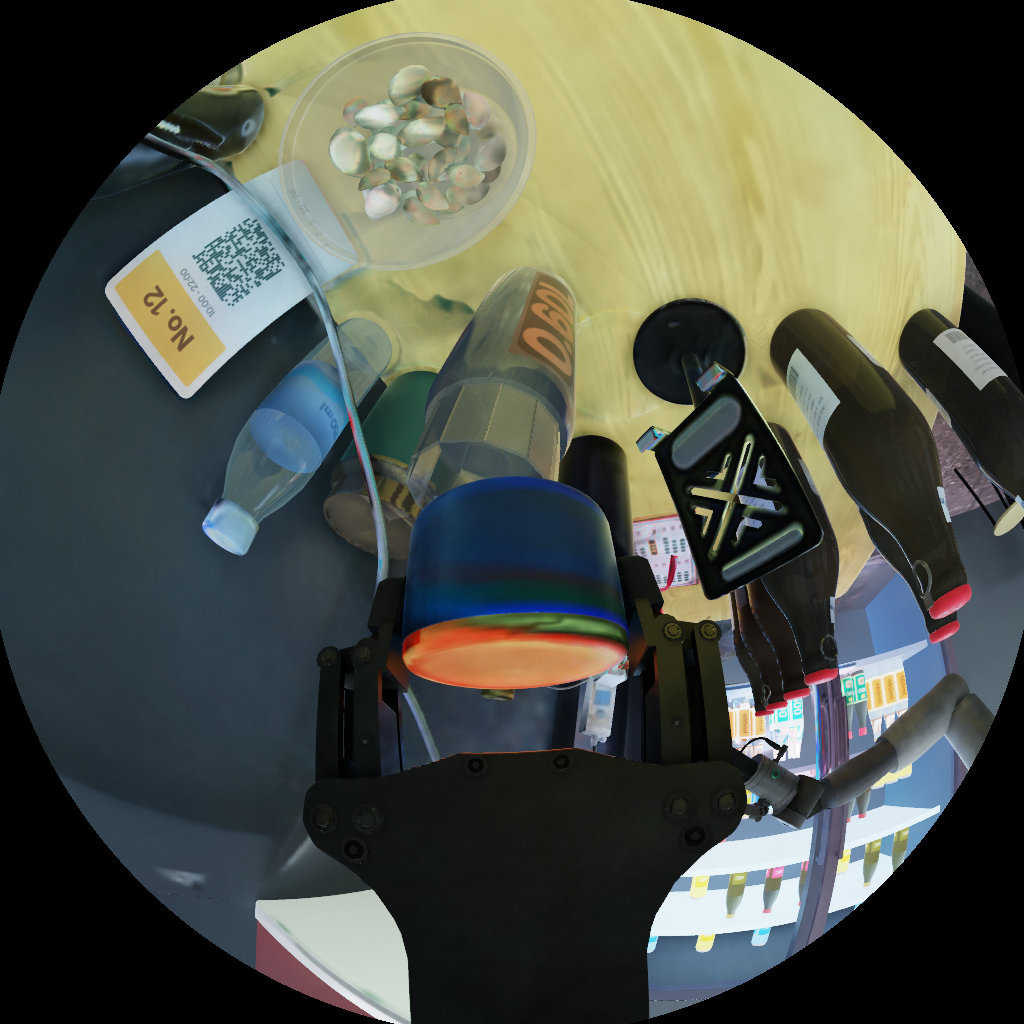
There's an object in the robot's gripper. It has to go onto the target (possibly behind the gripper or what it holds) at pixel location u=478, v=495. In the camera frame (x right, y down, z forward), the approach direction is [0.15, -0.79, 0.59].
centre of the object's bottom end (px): (510, 544)
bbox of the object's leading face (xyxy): [411, 475, 608, 587]
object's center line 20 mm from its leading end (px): (513, 601)
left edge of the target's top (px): (405, 479)
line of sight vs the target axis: 52°
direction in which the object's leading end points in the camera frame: [-0.04, -0.79, 0.62]
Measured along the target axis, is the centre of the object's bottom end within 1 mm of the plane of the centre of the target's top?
no
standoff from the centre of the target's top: 20.6 mm
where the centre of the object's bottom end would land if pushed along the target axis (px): (519, 494)
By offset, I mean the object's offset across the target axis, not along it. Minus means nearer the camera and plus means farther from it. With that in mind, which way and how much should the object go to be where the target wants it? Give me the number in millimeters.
+5.8 mm
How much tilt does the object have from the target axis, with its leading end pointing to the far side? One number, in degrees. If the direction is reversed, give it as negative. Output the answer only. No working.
3
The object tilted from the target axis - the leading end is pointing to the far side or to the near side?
far side
